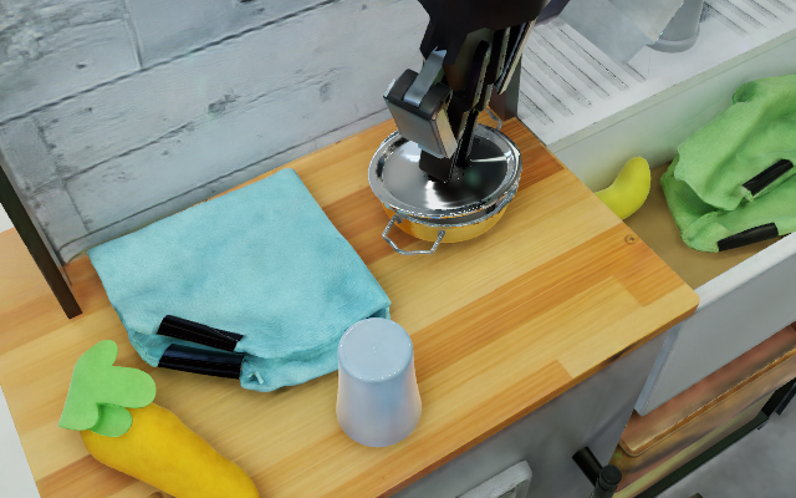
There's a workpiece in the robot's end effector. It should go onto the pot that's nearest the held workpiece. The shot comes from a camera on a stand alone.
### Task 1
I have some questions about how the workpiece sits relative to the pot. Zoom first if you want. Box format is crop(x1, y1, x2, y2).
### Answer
crop(340, 10, 640, 310)
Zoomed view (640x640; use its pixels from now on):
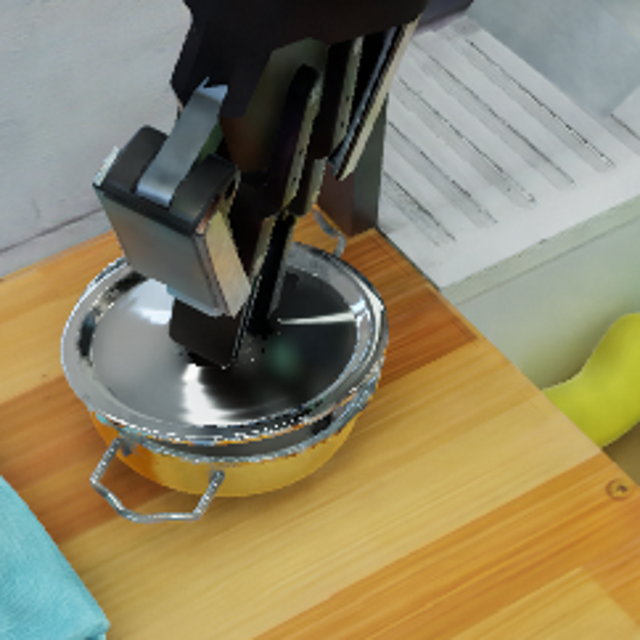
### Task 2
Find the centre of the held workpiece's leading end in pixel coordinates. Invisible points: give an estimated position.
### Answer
(223, 340)
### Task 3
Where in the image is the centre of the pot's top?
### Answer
(225, 339)
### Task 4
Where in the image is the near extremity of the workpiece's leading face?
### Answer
(216, 433)
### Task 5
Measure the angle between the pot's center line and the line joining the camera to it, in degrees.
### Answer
43 degrees
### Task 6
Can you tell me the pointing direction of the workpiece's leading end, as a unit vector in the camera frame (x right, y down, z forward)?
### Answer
[0.12, 0.72, 0.68]
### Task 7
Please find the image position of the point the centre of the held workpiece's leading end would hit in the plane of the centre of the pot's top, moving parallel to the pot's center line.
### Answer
(222, 365)
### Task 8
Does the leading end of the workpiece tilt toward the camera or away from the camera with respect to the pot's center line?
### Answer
toward
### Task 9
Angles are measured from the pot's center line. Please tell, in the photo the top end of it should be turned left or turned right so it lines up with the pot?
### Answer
right
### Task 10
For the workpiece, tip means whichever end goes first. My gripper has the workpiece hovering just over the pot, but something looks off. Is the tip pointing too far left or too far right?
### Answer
Too far right.
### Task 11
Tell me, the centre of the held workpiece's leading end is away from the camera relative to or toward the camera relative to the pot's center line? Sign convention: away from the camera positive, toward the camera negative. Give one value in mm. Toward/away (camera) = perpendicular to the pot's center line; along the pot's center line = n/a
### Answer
-11
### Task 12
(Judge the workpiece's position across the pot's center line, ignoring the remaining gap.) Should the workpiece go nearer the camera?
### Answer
No
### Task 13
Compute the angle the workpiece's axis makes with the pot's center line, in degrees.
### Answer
11 degrees
